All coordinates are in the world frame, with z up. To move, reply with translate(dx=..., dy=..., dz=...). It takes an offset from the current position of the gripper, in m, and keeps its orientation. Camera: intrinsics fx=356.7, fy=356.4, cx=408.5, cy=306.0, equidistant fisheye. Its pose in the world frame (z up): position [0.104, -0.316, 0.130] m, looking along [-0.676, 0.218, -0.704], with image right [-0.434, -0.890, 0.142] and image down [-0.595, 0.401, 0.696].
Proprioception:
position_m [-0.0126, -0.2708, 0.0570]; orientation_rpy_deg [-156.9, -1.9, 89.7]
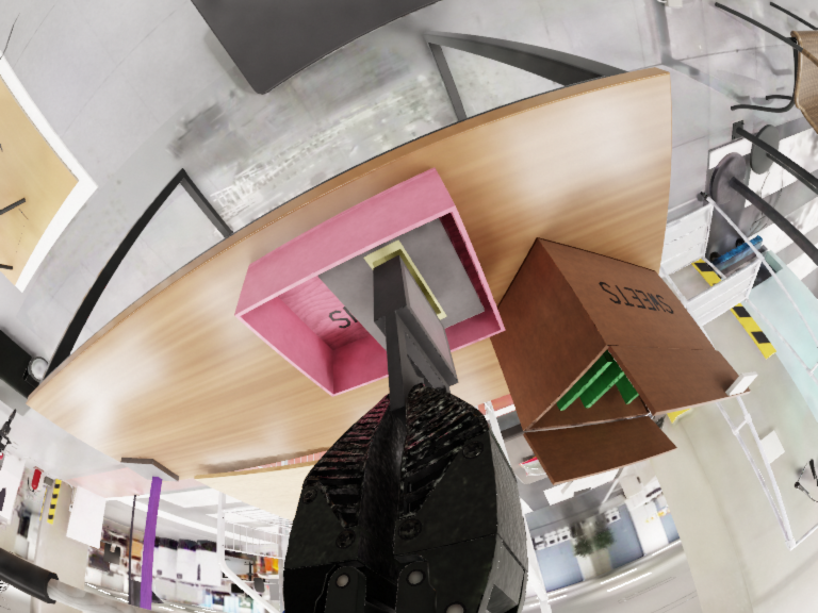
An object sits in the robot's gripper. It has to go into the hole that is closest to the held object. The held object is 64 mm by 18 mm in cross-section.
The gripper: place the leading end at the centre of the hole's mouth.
translate(dx=-0.0032, dy=0.0006, dz=-0.0127)
